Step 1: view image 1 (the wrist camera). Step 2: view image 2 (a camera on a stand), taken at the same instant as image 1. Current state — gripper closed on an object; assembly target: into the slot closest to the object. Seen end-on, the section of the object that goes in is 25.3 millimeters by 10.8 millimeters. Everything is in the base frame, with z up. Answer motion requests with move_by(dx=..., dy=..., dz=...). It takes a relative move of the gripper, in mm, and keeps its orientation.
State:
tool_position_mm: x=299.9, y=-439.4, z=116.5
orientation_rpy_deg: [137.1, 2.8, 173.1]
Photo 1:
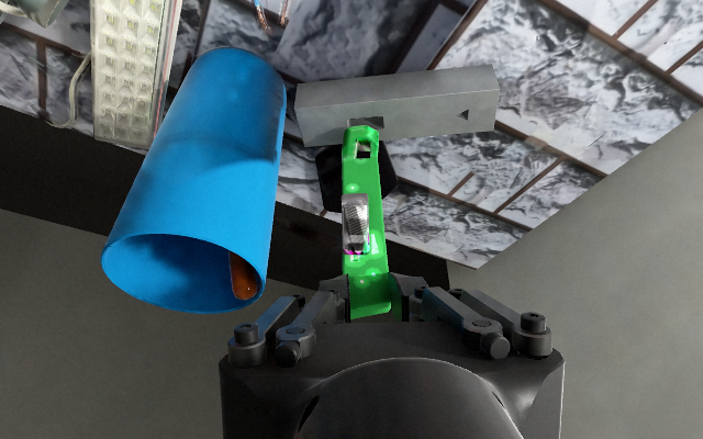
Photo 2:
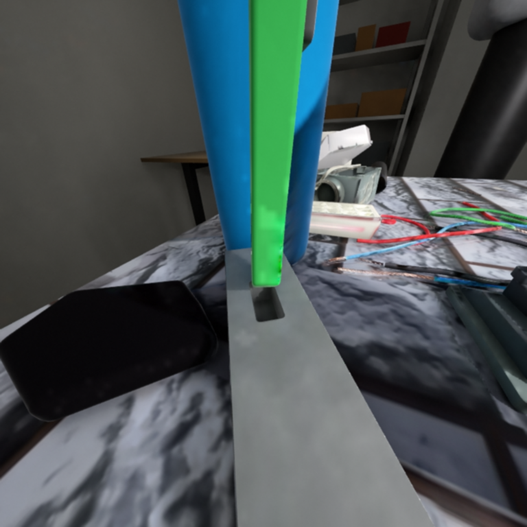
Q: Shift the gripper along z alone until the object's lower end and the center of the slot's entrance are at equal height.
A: move_by(dx=0.0, dy=0.0, dz=-6.8)
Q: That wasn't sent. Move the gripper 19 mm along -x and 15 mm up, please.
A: move_by(dx=-19.0, dy=0.0, dz=15.0)
